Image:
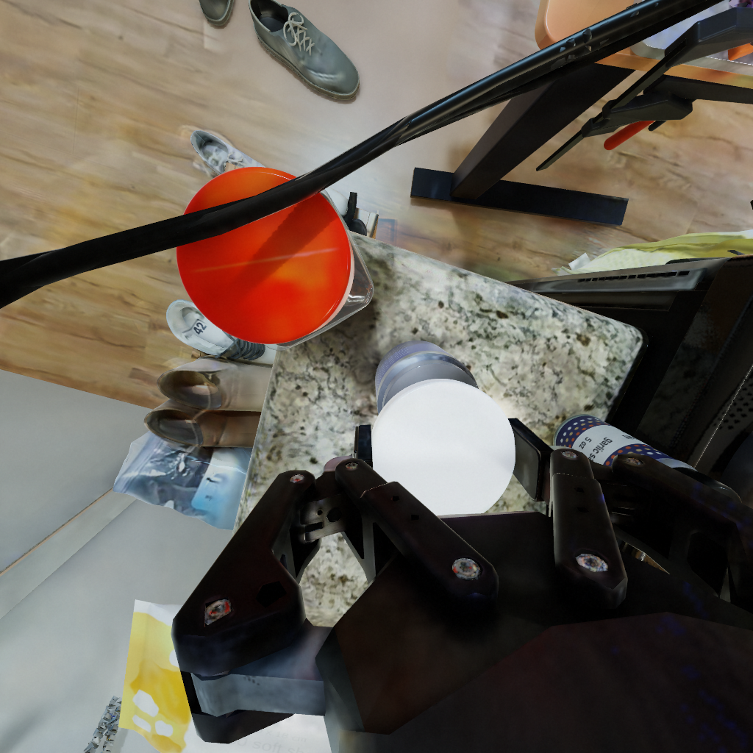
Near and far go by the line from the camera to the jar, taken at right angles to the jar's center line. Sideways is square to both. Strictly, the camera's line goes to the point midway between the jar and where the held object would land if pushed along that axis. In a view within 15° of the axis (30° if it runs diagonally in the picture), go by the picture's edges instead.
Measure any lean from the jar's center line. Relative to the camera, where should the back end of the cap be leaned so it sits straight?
Away from the camera

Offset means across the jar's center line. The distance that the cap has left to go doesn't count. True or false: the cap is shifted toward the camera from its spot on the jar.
False

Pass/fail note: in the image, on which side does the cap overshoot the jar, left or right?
Left

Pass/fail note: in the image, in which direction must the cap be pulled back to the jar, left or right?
Right
